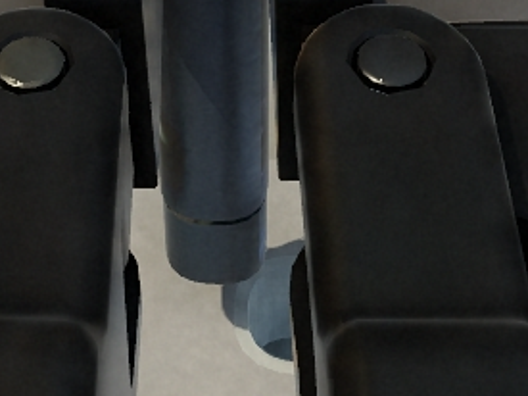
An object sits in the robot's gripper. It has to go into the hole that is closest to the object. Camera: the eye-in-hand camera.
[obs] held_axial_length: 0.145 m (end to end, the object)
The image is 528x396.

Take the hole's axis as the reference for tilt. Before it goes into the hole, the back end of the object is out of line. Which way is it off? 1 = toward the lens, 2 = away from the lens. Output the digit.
1

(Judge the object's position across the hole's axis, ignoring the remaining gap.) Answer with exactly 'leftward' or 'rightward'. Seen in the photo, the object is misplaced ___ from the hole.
leftward

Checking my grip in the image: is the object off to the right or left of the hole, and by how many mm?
Left, 9.5 mm
